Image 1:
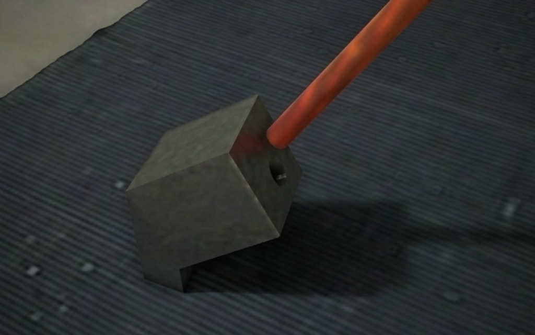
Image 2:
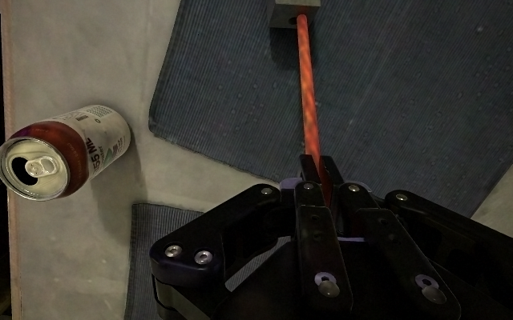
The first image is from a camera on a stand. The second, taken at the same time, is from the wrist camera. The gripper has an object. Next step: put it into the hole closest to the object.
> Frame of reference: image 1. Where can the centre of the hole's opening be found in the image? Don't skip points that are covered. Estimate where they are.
[277, 171]
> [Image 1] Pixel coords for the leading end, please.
[276, 138]
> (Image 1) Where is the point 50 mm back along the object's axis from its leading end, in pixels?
[366, 45]
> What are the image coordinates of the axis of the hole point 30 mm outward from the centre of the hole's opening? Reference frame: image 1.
[356, 142]
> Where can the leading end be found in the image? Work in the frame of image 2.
[301, 18]
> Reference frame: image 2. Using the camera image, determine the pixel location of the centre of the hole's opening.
[293, 20]
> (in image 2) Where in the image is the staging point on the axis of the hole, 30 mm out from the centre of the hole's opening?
[295, 51]
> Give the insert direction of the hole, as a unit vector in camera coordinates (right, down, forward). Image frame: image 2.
[-0.04, -0.99, 0.14]
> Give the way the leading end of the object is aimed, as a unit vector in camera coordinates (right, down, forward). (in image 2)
[0.04, -0.83, 0.55]
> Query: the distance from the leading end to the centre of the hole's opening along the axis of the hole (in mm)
4 mm
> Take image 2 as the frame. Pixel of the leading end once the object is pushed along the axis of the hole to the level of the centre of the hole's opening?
[301, 14]
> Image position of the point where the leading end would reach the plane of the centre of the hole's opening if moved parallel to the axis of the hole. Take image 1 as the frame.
[266, 142]
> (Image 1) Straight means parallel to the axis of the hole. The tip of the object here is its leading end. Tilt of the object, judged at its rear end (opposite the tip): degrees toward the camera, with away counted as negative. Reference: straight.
18°
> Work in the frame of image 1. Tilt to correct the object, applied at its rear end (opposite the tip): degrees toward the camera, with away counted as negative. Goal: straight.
-18°
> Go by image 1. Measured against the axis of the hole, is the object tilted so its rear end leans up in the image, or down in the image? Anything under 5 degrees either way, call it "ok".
up
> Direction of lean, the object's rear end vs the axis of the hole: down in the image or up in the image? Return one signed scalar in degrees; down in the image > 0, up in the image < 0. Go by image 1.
-19
